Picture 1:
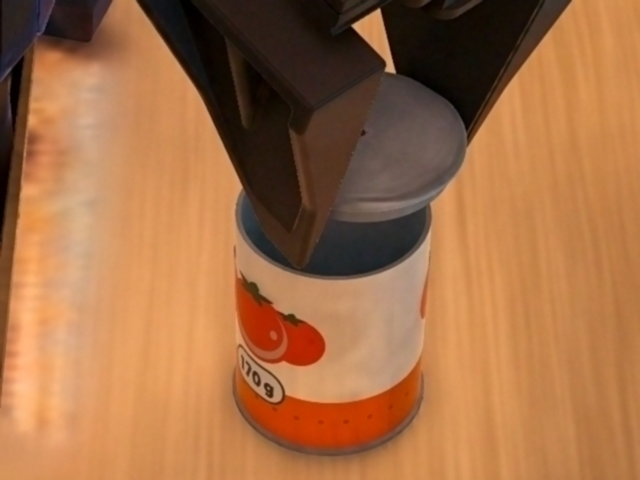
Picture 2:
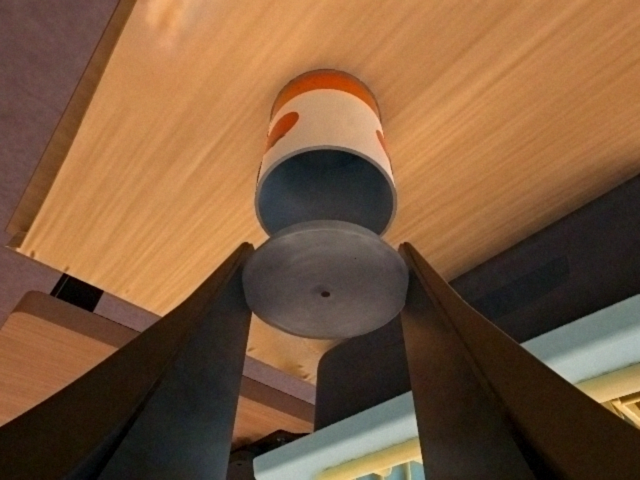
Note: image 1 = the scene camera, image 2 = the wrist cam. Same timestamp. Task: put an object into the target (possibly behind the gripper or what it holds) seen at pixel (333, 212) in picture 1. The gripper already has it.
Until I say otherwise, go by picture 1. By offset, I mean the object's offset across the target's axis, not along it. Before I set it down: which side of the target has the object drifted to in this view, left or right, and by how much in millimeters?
Right, 5.4 millimeters

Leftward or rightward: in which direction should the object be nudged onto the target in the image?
Leftward

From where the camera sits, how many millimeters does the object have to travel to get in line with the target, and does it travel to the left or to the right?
5.4 mm, to the left

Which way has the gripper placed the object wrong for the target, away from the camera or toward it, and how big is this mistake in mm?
Toward the camera, 5.3 mm.
